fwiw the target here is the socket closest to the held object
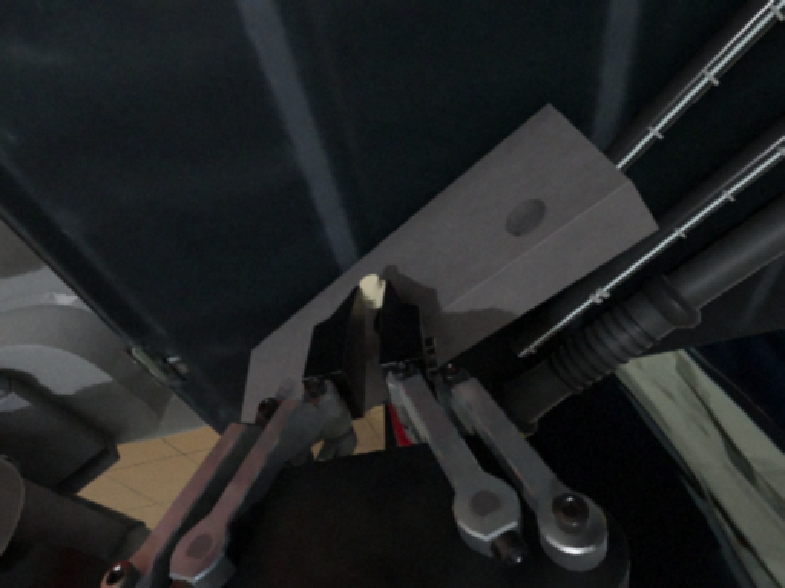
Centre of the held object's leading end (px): [378, 299]
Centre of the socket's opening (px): [386, 317]
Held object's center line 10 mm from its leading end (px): [368, 281]
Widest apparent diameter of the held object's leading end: 29 px
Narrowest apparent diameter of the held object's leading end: 17 px
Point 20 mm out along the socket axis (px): [352, 294]
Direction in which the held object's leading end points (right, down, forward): [0.36, 0.71, 0.61]
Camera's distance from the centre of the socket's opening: 18.3 cm
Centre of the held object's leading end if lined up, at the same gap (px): [370, 307]
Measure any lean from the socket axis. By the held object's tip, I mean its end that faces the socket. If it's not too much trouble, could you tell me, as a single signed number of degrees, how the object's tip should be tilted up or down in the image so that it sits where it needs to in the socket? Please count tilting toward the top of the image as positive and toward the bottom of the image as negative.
+21.0°
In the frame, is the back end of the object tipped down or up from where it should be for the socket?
up
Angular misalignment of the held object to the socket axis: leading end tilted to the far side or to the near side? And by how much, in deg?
Far side, 7.9 degrees
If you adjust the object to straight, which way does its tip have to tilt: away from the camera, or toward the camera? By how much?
Toward the camera, 7.9 degrees
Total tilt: 22.4 degrees
